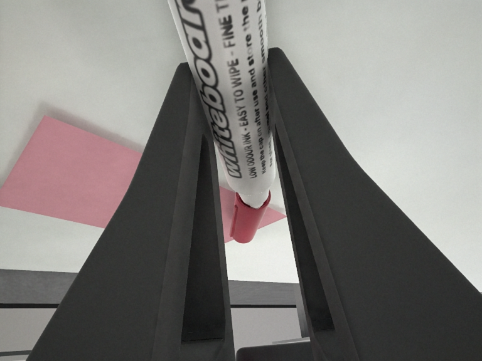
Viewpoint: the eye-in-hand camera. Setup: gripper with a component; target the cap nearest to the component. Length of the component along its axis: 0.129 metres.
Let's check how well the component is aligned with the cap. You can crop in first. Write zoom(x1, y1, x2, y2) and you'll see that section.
zoom(200, 170, 310, 280)
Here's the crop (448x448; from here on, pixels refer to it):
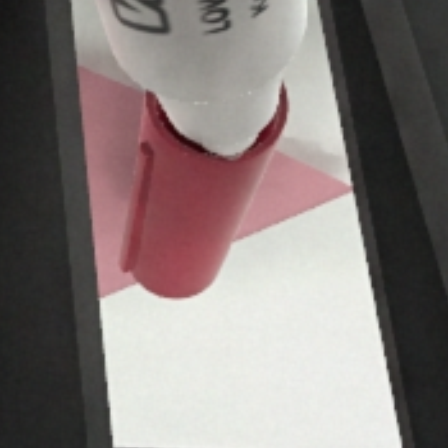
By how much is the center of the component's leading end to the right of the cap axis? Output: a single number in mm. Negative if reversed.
3
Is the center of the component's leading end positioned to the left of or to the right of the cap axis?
right
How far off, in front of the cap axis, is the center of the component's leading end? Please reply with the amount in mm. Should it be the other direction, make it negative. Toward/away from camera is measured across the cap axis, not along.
9
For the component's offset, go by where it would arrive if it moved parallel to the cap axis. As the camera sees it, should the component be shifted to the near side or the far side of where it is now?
the far side
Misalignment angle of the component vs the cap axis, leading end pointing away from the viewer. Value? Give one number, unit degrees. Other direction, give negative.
4
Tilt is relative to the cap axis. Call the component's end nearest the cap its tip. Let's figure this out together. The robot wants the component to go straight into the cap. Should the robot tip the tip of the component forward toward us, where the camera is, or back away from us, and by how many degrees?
Forward toward us, 4 degrees.
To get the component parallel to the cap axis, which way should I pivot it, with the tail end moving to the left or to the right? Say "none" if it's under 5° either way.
right
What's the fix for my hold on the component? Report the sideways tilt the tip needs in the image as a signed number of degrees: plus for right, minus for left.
-13°
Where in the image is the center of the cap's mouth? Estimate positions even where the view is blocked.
(217, 97)
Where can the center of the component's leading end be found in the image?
(233, 156)
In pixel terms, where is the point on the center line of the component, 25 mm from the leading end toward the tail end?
(207, 19)
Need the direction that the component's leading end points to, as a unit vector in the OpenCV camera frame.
[0.13, 0.53, 0.83]
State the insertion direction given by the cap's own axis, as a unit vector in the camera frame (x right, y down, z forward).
[-0.10, 0.54, 0.84]
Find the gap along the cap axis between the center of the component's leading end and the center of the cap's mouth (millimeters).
4 mm
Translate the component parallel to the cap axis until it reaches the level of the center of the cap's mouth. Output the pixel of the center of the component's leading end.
(226, 175)
